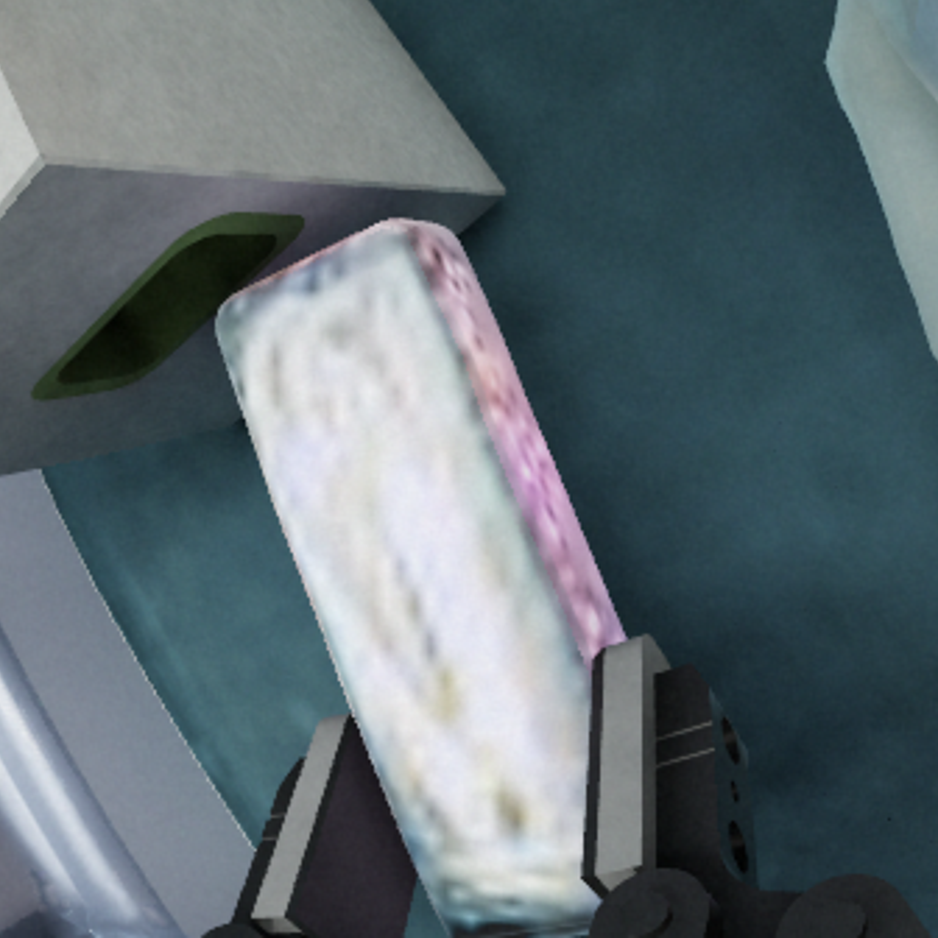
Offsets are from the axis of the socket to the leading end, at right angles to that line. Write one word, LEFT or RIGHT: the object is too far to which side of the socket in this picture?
RIGHT
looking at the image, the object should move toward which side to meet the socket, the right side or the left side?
the left side
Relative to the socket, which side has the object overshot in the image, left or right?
Right
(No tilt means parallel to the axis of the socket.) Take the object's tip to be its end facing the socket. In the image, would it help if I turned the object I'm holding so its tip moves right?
No
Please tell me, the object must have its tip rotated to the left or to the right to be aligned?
To the left.
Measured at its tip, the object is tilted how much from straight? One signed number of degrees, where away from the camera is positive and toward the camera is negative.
-6.7°
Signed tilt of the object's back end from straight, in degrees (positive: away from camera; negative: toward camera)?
+6.7°
